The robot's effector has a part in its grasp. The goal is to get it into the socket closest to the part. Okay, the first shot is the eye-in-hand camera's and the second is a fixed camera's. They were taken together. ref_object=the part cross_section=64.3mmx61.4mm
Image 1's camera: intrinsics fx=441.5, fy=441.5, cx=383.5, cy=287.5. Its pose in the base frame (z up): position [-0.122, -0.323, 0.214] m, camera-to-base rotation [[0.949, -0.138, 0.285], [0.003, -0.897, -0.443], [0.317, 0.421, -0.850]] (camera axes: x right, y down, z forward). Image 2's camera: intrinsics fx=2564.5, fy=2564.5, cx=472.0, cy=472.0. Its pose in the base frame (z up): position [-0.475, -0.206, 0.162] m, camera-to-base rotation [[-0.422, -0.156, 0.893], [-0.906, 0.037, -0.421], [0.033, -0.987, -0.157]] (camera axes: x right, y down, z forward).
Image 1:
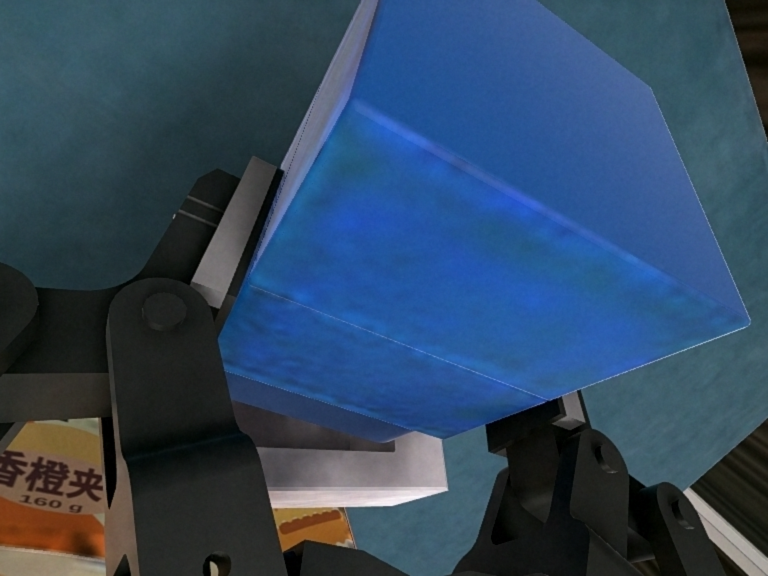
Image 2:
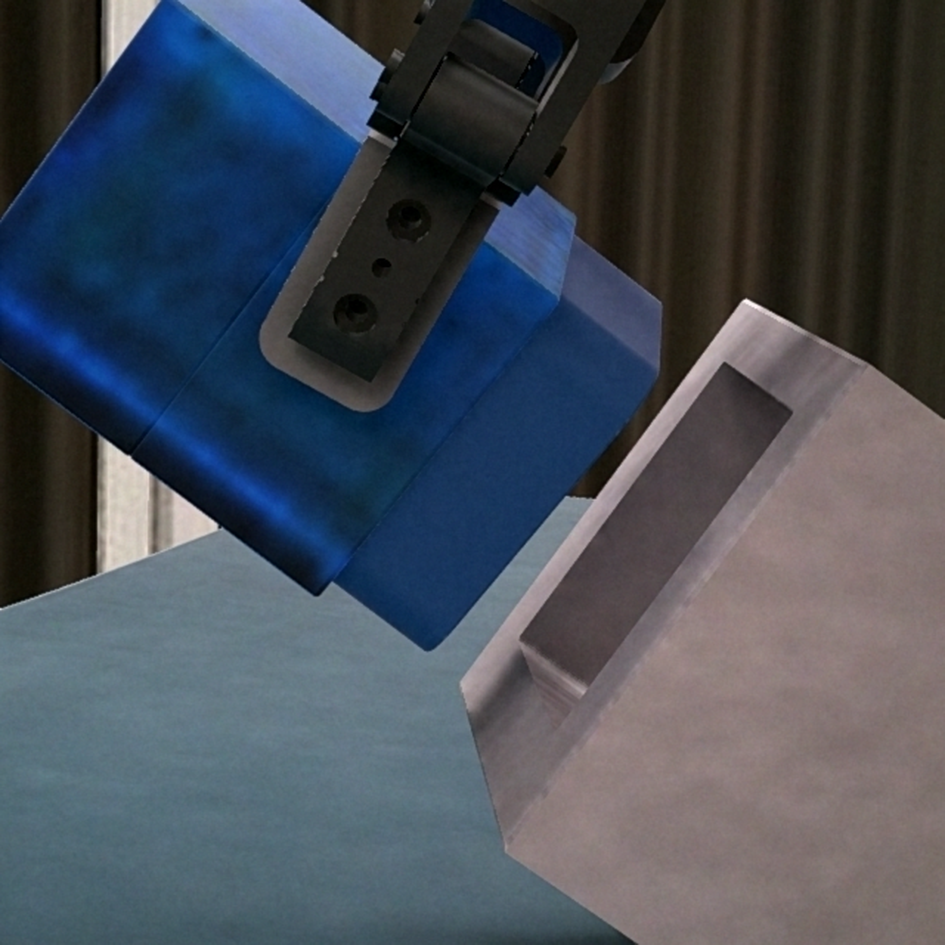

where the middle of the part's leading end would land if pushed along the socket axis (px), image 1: (306, 352)
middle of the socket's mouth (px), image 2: (645, 534)
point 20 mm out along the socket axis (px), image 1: (326, 330)
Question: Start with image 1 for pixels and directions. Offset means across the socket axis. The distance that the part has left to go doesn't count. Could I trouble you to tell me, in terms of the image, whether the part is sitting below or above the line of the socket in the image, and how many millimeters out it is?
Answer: Above, 1 mm
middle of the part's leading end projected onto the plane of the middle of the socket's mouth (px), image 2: (641, 538)
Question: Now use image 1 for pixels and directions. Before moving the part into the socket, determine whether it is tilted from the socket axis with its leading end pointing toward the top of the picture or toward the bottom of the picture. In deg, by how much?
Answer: up, 1°
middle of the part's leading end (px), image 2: (550, 473)
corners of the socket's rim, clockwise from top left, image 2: (724, 360), (795, 410), (554, 732), (517, 639)
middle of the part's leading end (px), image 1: (326, 329)
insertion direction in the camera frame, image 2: [0.80, 0.57, 0.15]
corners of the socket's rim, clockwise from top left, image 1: (218, 261), (383, 295), (395, 452), (189, 444)
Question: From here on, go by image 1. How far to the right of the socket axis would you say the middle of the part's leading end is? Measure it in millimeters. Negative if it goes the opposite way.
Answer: 0
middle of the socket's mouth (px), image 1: (305, 355)
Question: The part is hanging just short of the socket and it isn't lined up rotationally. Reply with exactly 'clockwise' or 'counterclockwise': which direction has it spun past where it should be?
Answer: clockwise
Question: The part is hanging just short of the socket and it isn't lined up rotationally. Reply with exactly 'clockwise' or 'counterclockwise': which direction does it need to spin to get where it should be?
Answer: counterclockwise
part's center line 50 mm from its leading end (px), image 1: (411, 243)
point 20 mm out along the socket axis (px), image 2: (548, 464)
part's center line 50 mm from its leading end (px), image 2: (309, 288)
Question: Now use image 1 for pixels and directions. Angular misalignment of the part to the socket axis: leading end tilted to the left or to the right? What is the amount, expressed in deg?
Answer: left, 2°
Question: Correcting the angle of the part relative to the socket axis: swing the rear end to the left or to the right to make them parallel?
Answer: left
